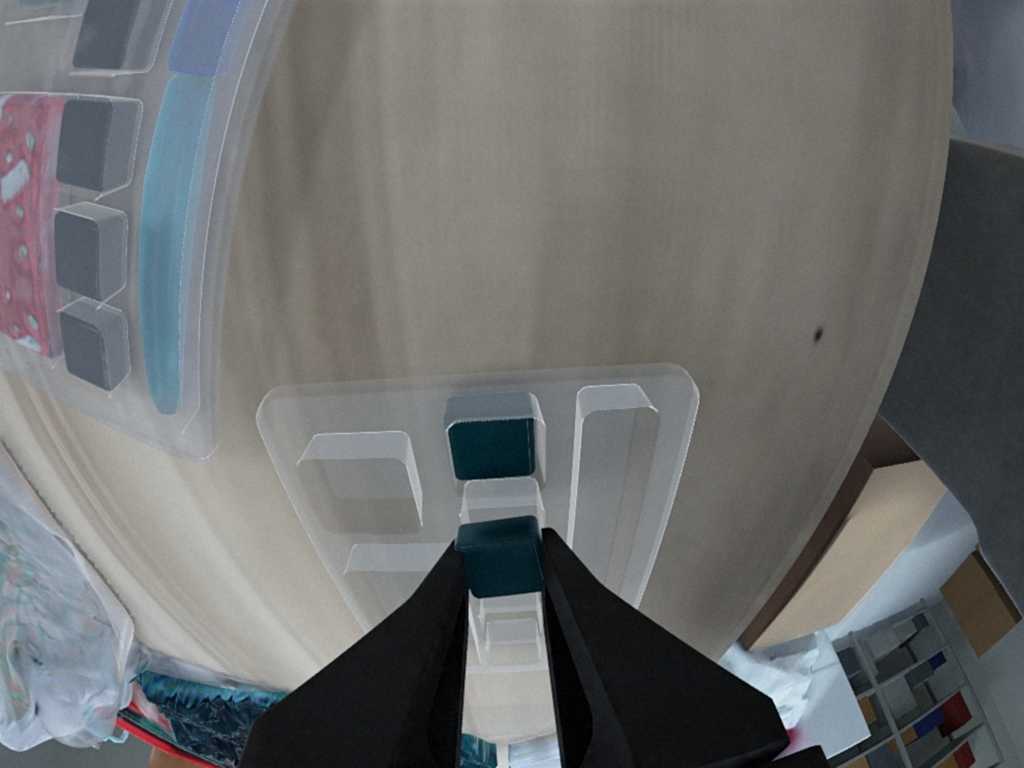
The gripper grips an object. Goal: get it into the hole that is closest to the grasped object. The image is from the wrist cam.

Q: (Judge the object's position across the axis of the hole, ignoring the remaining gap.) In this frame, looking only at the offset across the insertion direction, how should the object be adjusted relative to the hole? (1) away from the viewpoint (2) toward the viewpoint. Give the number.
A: 1
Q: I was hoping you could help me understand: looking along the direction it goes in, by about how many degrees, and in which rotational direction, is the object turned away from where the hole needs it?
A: 9° counterclockwise
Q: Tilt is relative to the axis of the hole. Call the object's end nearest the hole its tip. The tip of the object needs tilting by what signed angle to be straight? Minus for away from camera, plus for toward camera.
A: +10°
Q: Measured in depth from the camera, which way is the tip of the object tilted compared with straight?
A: Away from the camera
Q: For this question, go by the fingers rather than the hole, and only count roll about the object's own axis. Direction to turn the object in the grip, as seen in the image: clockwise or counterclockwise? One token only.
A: clockwise
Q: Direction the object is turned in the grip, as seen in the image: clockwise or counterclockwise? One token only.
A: counterclockwise
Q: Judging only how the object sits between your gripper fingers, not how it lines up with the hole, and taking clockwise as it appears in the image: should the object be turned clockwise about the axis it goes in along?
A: Yes
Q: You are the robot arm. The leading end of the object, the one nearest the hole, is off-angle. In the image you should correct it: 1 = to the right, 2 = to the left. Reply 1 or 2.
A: 2
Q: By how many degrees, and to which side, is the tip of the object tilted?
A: 3° to the right
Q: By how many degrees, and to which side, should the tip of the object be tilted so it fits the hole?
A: 3° to the left
